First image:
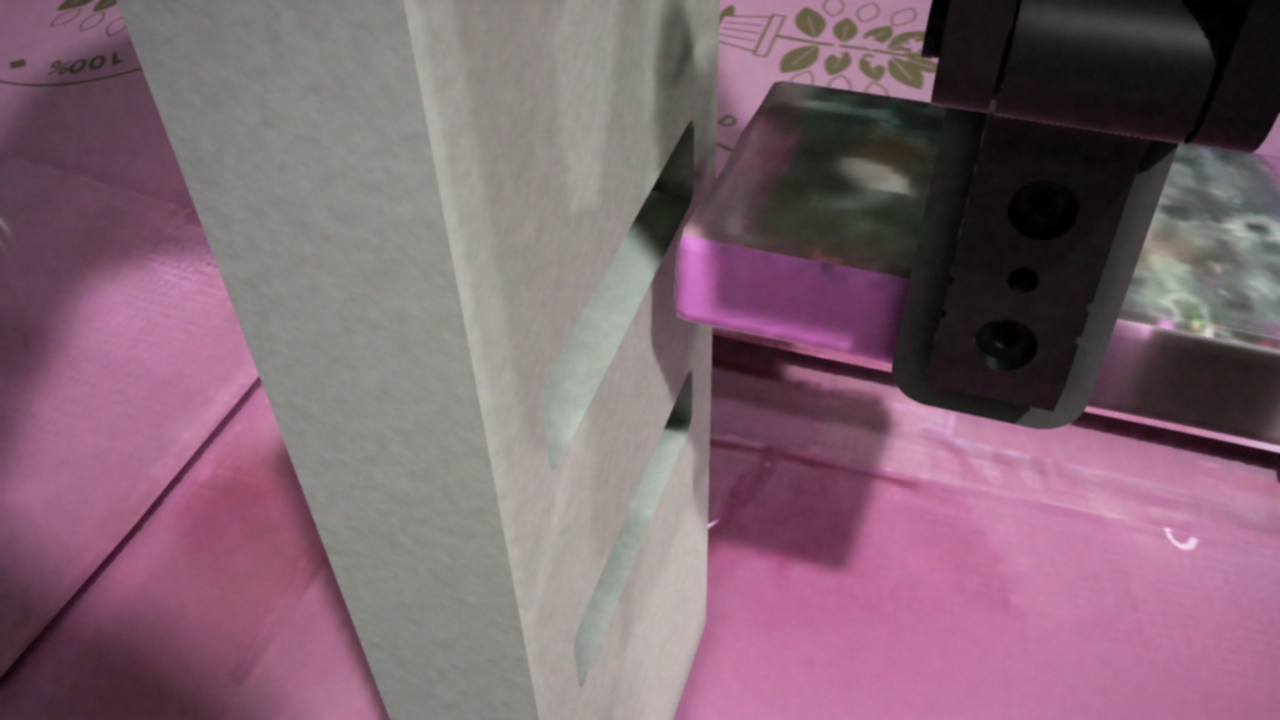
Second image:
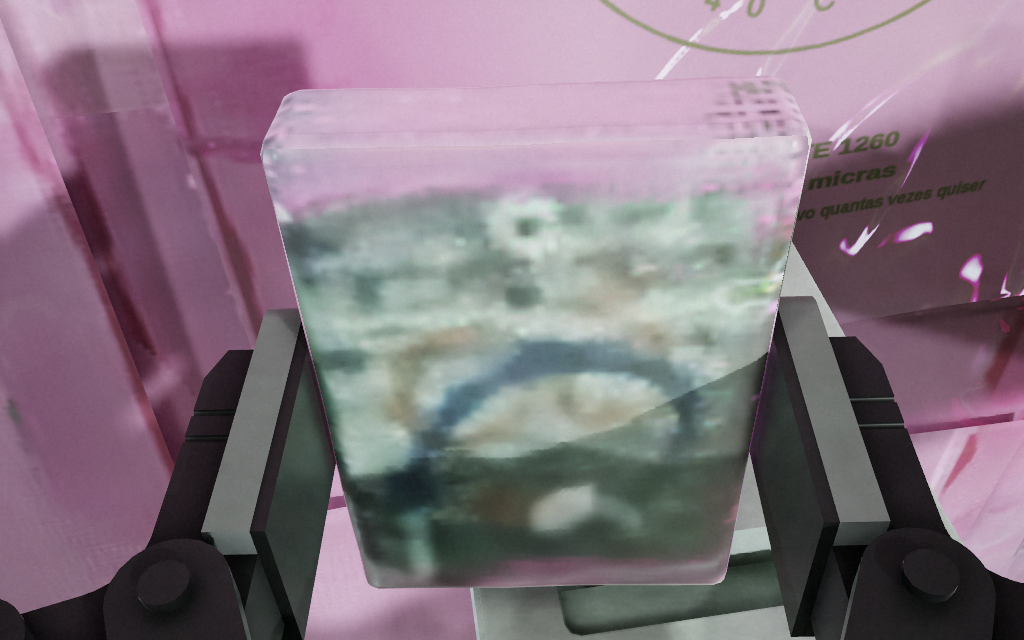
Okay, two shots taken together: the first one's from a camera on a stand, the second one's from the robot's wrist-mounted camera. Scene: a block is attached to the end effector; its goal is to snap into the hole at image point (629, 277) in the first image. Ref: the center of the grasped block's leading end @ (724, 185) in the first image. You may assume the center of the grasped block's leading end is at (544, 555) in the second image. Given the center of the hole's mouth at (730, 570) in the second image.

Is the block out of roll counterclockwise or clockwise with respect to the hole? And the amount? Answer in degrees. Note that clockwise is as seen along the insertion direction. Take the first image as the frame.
8.8° clockwise

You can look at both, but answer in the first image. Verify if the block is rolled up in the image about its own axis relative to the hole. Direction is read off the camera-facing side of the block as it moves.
Yes

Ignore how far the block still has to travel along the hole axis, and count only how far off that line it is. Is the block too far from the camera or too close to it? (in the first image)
Too far from the camera, by 26.3 mm.

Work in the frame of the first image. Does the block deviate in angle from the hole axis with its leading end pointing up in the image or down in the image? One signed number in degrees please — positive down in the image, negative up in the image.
-0.5

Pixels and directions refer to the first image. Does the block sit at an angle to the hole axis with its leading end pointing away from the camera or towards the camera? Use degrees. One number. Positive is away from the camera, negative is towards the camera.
-1.1
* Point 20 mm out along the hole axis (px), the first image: (783, 308)
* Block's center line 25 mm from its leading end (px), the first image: (894, 216)
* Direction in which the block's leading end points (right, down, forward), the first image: [-0.95, -0.21, 0.23]
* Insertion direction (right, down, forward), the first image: [-0.95, -0.20, 0.25]
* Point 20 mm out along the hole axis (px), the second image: (748, 496)
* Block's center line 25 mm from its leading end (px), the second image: (542, 453)
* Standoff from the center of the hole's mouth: 0.43 cm
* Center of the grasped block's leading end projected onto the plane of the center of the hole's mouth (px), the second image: (544, 570)
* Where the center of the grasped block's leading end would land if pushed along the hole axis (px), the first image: (696, 180)

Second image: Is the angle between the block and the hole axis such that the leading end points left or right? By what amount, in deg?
0.9° right
